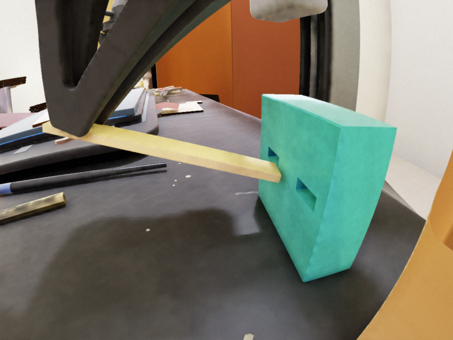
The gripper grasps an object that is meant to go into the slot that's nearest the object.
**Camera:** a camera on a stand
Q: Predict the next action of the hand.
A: Tilt the object's tail end 17° toward the bottom of the picture and 4° further from the camera, pivoting on its leading end. Roll it 2° anticlockwise, as seen from its tail end. Shift the object 6 mm toward the top of the picture and 6 mm further from the camera. Then slide it straight in.
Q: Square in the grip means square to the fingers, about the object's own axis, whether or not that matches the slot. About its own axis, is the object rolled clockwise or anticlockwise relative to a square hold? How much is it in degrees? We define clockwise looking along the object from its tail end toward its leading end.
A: 5° clockwise
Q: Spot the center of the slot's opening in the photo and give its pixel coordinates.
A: (273, 157)
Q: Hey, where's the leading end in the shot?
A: (277, 172)
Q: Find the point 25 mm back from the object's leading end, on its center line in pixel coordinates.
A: (211, 157)
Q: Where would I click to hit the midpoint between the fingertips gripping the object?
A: (76, 129)
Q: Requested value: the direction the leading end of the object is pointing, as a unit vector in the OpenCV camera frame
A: [0.96, 0.21, 0.19]
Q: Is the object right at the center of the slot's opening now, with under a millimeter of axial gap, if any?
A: Yes
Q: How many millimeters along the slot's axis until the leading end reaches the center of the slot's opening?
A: 1 mm
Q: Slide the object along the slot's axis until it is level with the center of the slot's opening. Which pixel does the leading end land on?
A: (280, 172)
